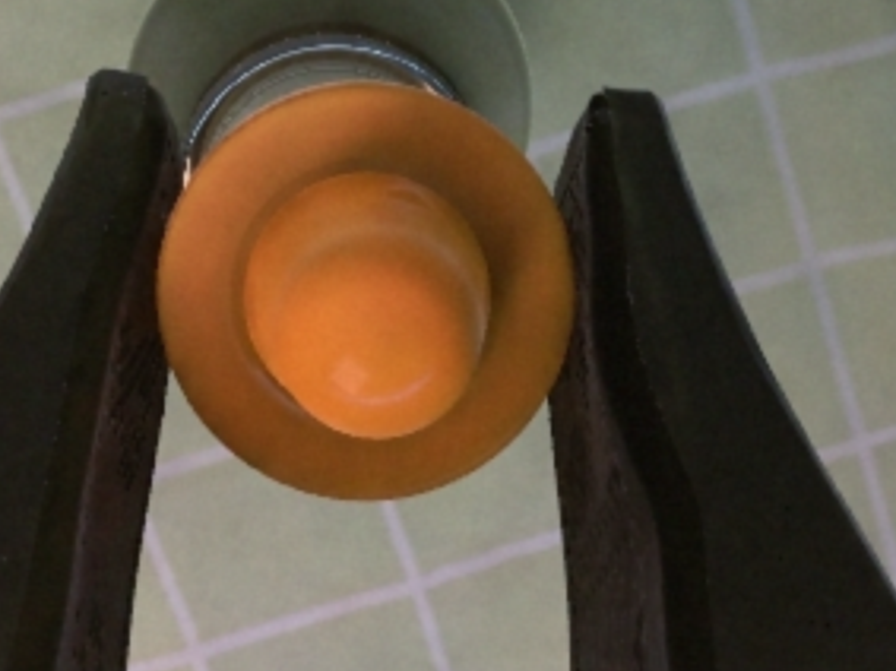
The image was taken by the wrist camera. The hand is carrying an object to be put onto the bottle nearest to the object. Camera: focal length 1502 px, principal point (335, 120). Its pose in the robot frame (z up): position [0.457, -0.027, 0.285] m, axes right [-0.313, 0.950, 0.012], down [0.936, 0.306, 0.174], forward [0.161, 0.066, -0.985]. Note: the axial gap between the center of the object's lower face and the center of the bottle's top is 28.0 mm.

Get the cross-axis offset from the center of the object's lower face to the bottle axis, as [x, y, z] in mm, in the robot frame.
[0.7, -2.0, 0.0]

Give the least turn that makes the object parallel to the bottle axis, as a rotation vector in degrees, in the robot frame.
[-4, 10, 0]

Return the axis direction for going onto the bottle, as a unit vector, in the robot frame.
[0.00, 0.00, -1.00]

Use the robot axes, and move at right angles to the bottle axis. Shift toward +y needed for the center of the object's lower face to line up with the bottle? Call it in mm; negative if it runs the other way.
-2.0

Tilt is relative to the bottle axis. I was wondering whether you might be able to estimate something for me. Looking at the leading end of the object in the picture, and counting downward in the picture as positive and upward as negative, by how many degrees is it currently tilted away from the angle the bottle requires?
+11°

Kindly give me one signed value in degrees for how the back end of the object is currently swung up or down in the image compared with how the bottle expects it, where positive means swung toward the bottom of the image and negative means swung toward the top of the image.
-11°
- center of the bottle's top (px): (331, 195)
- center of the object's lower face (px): (360, 270)
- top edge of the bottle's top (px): (331, 68)
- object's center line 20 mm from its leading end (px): (367, 296)
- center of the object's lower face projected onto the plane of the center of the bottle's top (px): (352, 195)
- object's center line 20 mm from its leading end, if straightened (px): (368, 348)
